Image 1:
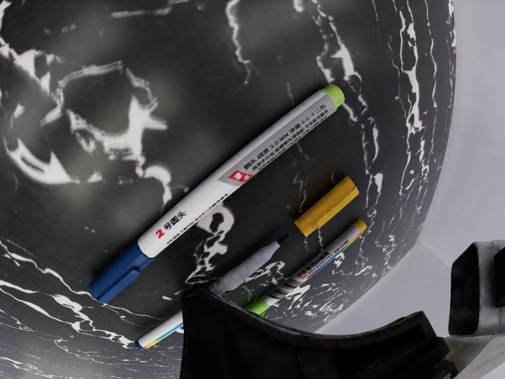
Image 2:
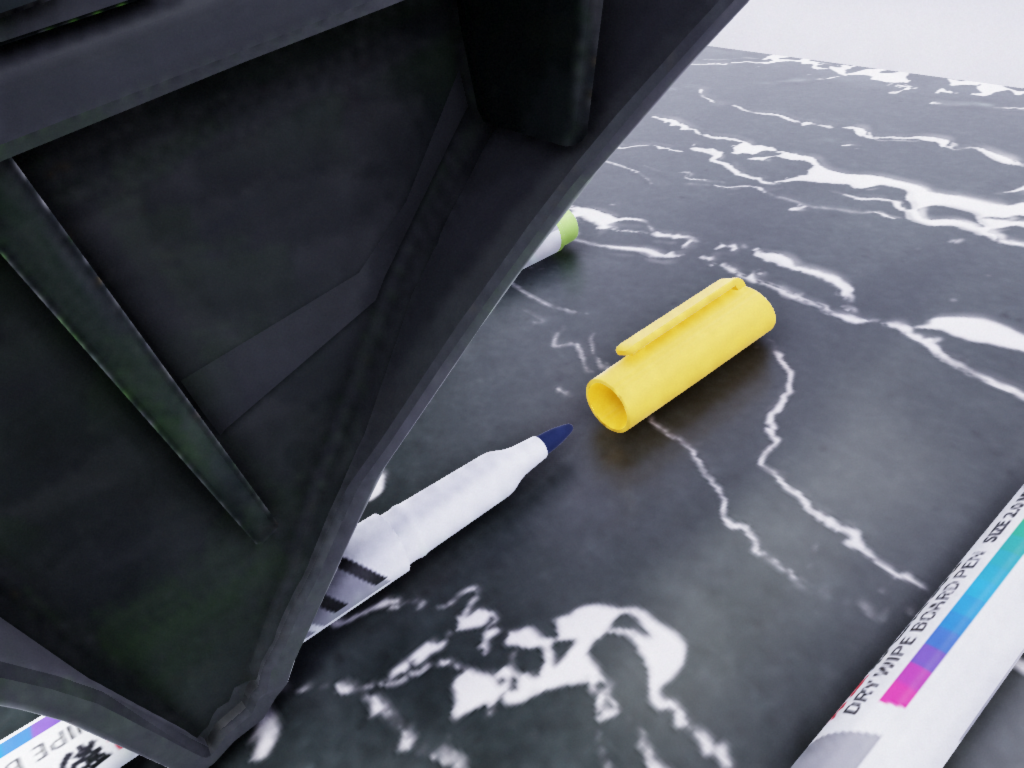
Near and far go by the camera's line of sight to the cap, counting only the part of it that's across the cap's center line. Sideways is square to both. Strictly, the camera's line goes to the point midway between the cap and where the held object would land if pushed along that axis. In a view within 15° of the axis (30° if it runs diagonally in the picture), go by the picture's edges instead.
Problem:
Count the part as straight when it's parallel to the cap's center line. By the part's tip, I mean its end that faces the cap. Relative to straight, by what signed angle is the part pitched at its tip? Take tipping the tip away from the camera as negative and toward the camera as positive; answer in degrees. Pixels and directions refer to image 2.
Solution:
-2°
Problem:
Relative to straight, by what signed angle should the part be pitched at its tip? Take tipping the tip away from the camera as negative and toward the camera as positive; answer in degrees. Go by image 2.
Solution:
+2°
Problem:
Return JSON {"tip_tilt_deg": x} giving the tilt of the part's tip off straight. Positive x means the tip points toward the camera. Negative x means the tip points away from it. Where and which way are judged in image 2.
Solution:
{"tip_tilt_deg": -2}
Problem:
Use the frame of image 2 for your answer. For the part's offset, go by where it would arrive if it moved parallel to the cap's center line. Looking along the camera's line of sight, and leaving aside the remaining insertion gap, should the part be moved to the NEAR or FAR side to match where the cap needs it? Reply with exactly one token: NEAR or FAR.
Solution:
NEAR
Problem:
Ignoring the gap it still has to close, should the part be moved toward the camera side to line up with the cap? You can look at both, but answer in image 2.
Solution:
Yes
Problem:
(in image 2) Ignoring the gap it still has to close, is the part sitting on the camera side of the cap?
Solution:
No
